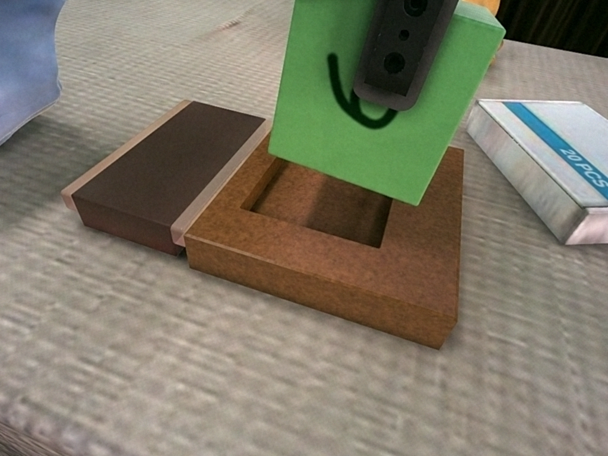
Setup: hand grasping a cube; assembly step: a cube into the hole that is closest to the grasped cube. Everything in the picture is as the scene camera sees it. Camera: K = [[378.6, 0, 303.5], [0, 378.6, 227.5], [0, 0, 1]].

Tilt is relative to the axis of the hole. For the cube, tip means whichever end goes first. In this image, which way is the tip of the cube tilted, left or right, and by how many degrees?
Left, 7 degrees
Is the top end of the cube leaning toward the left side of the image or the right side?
Right side
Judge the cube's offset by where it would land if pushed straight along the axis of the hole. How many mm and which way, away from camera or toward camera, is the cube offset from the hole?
2.1 mm toward the camera.
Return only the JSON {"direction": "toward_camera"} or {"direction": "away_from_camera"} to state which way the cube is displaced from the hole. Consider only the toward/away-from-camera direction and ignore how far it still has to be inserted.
{"direction": "toward_camera"}
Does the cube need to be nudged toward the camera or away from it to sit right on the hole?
Away from it
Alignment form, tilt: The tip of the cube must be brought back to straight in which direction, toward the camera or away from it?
The tip must be brought back 6° away from the camera.
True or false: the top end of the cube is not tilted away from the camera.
False
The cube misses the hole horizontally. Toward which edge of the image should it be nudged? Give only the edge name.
left
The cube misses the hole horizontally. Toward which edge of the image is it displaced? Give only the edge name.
right
